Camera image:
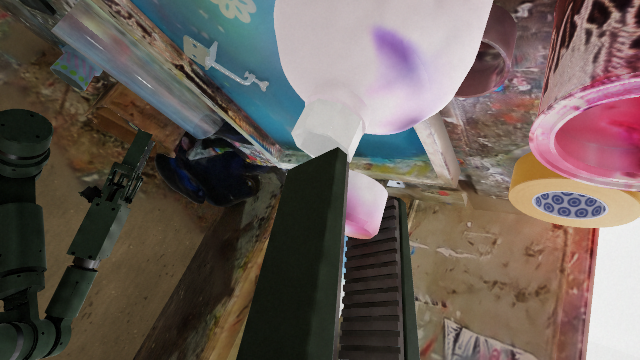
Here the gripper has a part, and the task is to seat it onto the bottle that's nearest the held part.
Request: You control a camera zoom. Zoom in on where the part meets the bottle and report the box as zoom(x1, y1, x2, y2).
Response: zoom(260, 60, 480, 280)
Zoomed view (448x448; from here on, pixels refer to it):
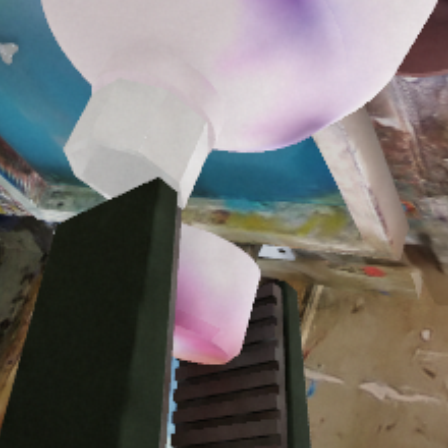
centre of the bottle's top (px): (123, 179)
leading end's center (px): (188, 256)
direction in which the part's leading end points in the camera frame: [0.32, -0.88, 0.34]
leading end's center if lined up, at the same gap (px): (113, 199)
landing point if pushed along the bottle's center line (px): (196, 236)
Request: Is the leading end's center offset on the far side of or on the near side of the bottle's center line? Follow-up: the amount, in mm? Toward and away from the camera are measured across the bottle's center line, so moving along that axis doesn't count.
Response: 10.0 mm to the far side
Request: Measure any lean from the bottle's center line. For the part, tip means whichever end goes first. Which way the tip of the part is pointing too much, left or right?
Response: It points too much to the left.
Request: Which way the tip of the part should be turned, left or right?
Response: It should be turned to the right.
